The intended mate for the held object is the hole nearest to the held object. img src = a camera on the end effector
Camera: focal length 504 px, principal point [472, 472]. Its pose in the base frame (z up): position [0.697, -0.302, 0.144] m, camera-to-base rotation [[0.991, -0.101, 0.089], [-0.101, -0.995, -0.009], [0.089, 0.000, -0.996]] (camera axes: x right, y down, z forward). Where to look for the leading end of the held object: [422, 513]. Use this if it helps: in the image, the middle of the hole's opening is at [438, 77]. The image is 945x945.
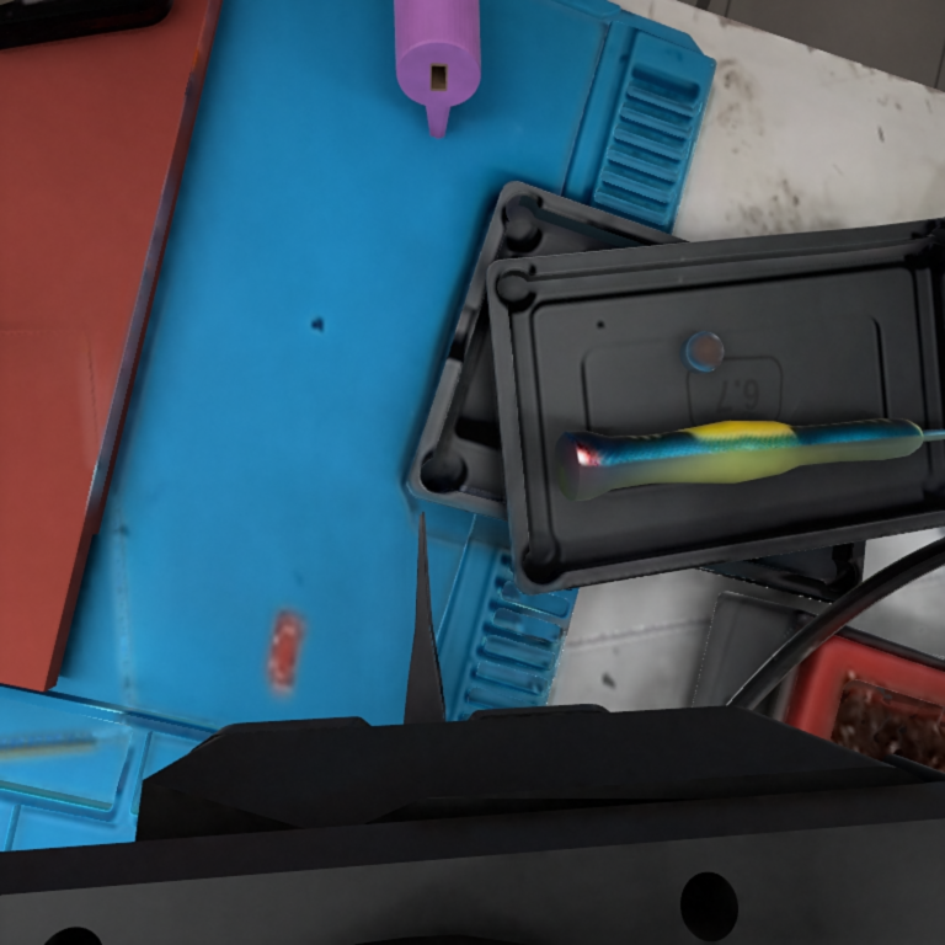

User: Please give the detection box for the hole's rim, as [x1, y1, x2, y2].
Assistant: [431, 65, 446, 89]
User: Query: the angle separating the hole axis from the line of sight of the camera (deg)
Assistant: 52
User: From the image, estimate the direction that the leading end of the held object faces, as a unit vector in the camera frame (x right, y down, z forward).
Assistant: [-0.02, -1.00, -0.07]
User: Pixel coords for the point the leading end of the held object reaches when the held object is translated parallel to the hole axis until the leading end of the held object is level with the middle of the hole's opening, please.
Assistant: [409, 70]
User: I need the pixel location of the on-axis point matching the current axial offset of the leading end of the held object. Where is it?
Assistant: [451, 511]
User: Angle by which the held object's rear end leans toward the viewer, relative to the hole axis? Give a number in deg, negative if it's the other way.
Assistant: -4
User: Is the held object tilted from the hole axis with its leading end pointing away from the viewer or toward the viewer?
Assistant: Toward
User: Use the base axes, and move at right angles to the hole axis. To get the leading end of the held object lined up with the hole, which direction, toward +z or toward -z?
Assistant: -z
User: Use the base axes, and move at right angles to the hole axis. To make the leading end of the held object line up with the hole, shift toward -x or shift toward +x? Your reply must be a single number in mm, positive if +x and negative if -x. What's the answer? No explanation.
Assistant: 6.8
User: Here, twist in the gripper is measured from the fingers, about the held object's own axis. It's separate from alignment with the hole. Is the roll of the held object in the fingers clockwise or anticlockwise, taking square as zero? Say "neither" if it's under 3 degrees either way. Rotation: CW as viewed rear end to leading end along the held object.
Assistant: Anticlockwise
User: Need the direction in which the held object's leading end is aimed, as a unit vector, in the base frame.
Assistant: [0.08, 0.99, 0.07]
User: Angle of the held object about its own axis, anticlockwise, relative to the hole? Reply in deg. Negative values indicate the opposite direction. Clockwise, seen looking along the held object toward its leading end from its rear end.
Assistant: 6
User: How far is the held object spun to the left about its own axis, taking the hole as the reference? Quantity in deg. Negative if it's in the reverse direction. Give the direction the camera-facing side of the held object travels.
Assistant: 6
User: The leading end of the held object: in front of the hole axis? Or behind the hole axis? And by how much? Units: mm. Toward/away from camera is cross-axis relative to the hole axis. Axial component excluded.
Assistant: 2.0 mm in front
